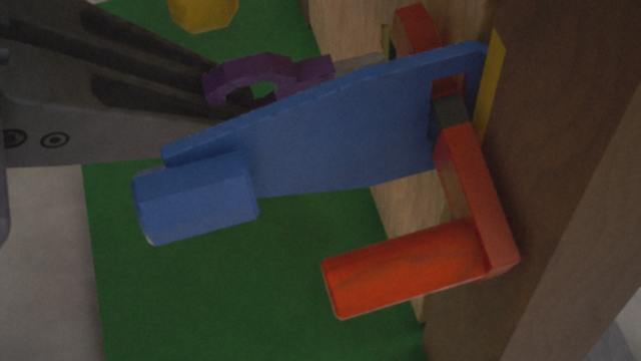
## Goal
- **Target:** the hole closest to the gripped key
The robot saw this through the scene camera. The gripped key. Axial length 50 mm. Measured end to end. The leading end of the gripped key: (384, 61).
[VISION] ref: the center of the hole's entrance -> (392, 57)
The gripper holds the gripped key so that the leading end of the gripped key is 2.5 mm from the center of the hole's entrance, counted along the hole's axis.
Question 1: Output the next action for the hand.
Twist the gripped key 16 deg counterclockwise, as seen from its rear end. Then slide it straight in.
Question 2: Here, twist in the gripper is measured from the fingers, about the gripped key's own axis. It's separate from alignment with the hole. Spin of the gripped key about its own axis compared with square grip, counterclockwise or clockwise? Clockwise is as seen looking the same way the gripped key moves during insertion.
Clockwise
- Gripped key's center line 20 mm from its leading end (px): (314, 77)
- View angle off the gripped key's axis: 77 deg
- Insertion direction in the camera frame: [0.96, -0.25, 0.10]
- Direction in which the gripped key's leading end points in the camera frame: [0.96, -0.24, 0.11]
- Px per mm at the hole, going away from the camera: 0.8
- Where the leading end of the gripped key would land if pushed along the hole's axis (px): (392, 59)
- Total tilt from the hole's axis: 1 deg
